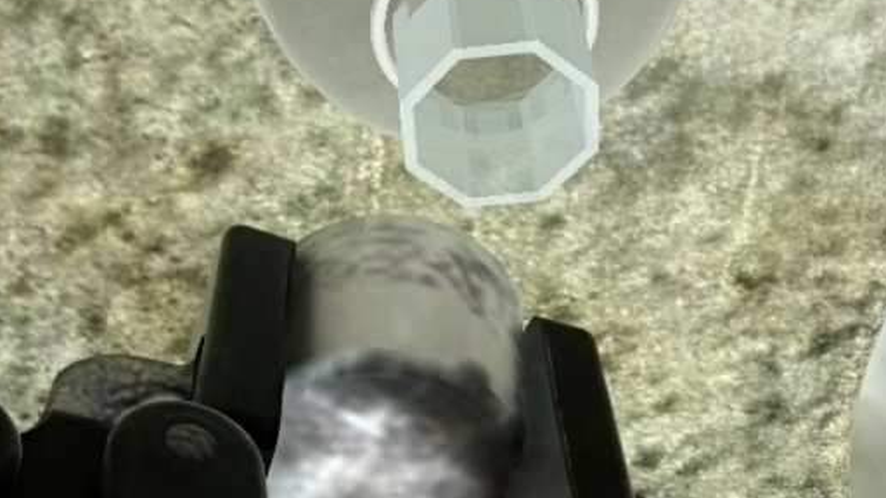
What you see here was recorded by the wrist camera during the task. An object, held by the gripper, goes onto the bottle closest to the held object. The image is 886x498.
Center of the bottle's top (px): [499, 128]
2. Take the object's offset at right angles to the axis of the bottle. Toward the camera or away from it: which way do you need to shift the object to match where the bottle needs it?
Toward
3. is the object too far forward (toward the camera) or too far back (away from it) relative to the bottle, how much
too far back, 12.3 mm
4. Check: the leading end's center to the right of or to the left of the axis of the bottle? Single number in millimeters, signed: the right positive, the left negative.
-14.0
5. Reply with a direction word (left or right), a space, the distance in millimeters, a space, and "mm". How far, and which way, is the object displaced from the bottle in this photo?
left 14.0 mm
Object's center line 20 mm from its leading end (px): [380, 450]
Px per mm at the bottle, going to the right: 9.1
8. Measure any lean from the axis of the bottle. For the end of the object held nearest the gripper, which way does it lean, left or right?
left
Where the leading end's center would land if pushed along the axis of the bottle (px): [385, 227]
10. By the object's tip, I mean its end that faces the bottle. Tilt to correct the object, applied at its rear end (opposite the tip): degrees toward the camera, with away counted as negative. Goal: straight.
-2.5°
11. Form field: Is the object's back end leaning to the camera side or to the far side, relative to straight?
The back end leans 2.5° to the camera side.
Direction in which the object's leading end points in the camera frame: [0.07, -0.61, 0.79]
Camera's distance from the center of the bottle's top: 17.4 cm
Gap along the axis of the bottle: 16.4 mm
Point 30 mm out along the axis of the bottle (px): [527, 305]
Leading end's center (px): [390, 321]
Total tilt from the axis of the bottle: 5.1°
